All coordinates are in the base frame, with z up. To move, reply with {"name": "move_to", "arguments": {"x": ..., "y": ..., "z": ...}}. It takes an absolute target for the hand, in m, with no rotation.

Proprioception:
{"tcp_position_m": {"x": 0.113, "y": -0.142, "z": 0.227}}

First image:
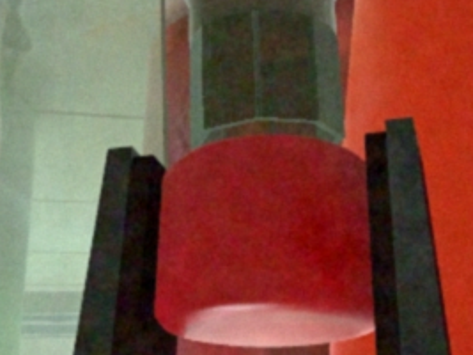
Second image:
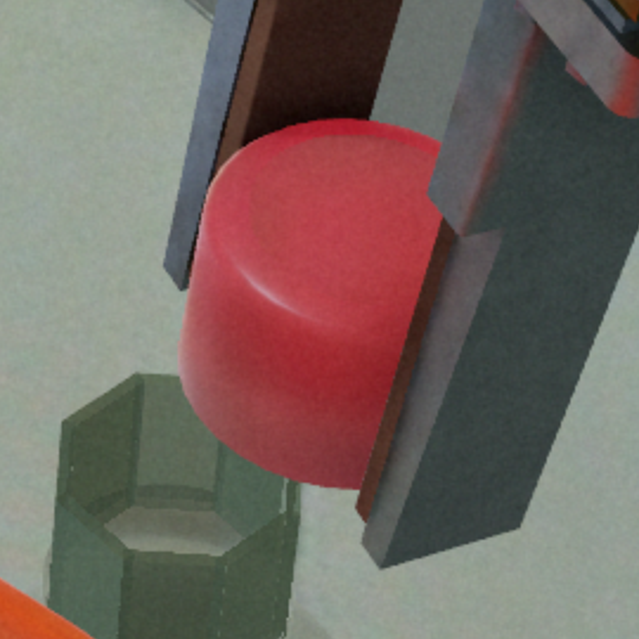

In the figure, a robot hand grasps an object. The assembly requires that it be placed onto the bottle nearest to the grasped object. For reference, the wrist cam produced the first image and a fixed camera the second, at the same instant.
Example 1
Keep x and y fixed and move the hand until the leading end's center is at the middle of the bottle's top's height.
{"name": "move_to", "arguments": {"x": 0.113, "y": -0.142, "z": 0.218}}

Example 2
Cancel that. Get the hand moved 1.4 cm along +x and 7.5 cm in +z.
{"name": "move_to", "arguments": {"x": 0.127, "y": -0.142, "z": 0.302}}
